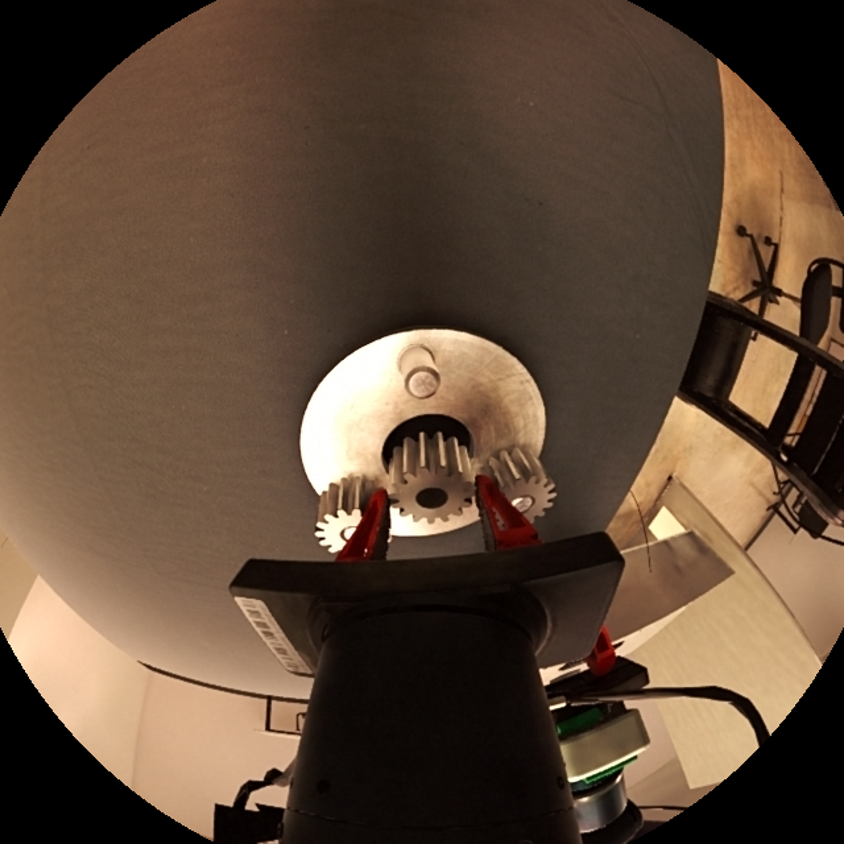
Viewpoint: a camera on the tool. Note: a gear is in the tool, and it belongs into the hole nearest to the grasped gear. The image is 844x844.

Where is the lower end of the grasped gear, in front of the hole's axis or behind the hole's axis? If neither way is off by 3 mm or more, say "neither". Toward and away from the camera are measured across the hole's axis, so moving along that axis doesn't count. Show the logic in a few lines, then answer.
Leading end at (429, 462), hole at (428, 454)
Gap along the axis ≈ 4.0 mm
Pushed straight in, it lands at (428, 458)
Its miss has a component of 3.2 px away from the viewer
Scale that way ≈ 1.44 px/mm
Offset = 3.2 / 1.44 = 2.2 mm
Final answer: neither

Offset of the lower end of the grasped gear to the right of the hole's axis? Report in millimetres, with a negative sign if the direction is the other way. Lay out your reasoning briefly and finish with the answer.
Leading end at (429, 462), hole at (428, 454)
Gap along the axis ≈ 4.0 mm
Pushed straight in, it lands at (428, 458)
Its miss has a component of 1.0 px to the left
Scale that way ≈ 1.84 px/mm
Offset = 1.0 / 1.84 = 0.5 mm
Final answer: -0.5

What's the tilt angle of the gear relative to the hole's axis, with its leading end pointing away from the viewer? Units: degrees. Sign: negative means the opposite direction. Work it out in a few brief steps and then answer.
If it were straight, the gear would be seen about 39° from end-on
It's seen about 43° from end-on
Its rear end leans 43 - 39 = 4° away from the viewer, so its leading end points toward the viewer
Final answer: -4

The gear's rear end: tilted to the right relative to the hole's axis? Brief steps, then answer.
Leading end at (429, 462)
20 mm back along its center line: (431, 489)
If it were straight, that would be at (435, 487)
The difference has a component of 4.8 px to the left
At about 2.05 px/mm, that's 4.8 / 2.05 = 2.3 mm
Its rear end leans asin(2.3 / 20) = 7° that way, so its leading end points to the right
Final answer: no
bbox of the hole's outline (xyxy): [381, 414, 473, 488]
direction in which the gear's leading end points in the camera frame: [-0.02, -0.58, 0.82]
